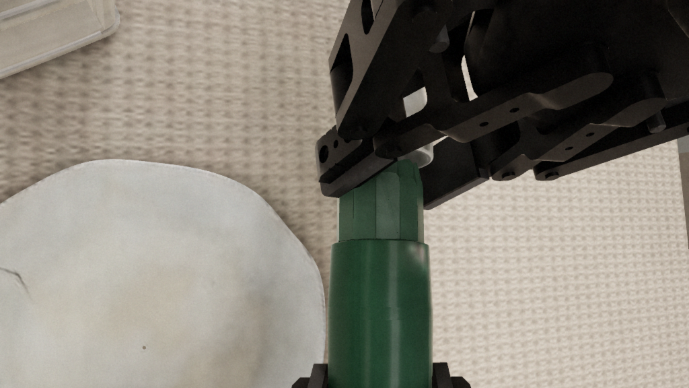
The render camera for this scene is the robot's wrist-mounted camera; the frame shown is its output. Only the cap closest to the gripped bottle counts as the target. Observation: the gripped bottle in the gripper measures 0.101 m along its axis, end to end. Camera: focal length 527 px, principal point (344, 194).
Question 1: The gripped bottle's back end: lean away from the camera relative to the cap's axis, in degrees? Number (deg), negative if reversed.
0

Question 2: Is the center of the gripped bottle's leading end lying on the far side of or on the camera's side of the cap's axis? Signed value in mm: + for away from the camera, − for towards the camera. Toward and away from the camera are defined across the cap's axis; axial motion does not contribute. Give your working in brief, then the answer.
Leading end at (379, 165), cap at (384, 160)
Gap along the axis ≈ 3.5 mm
Pushed straight in, it lands at (379, 157)
Its miss has a component of 2.9 px towards the camera
Scale that way ≈ 0.71 px/mm
Offset = 2.9 / 0.71 = 4.1 mm
=> -4.1
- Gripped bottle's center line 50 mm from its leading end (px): (379, 295)
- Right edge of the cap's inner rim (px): (428, 160)
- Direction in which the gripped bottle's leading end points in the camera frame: [0.01, -0.98, 0.22]
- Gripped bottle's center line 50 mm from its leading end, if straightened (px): (379, 295)
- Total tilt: 0°
